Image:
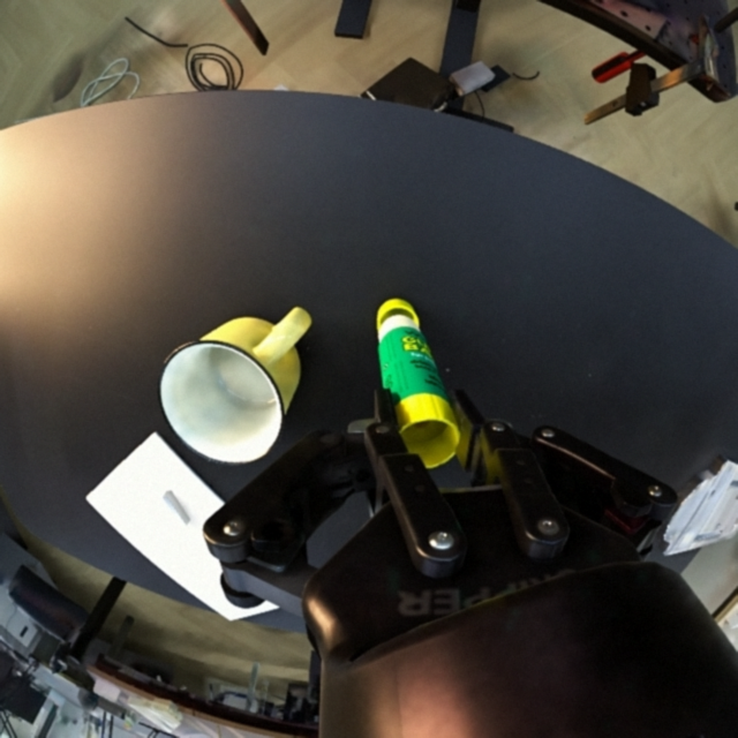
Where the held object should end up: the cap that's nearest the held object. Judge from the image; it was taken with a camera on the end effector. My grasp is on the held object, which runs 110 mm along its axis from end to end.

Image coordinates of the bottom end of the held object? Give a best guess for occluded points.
(398, 331)

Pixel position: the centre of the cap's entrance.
(398, 325)

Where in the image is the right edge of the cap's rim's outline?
(416, 326)

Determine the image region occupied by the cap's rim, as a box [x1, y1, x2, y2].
[379, 307, 416, 343]

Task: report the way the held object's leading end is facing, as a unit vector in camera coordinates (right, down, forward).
[-0.04, -0.51, 0.86]

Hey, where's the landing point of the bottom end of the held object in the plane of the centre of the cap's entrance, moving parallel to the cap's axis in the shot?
(396, 322)

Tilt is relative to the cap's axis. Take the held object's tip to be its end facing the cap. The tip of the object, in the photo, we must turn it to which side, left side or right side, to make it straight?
right

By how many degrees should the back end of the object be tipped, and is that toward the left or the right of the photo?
4°, toward the left.

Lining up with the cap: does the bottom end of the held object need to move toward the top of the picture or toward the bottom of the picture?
Down

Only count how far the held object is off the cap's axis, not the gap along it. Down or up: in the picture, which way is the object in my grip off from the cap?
up

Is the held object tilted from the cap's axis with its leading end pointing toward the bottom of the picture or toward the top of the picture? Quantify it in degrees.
10° up

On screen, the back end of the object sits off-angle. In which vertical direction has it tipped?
Down
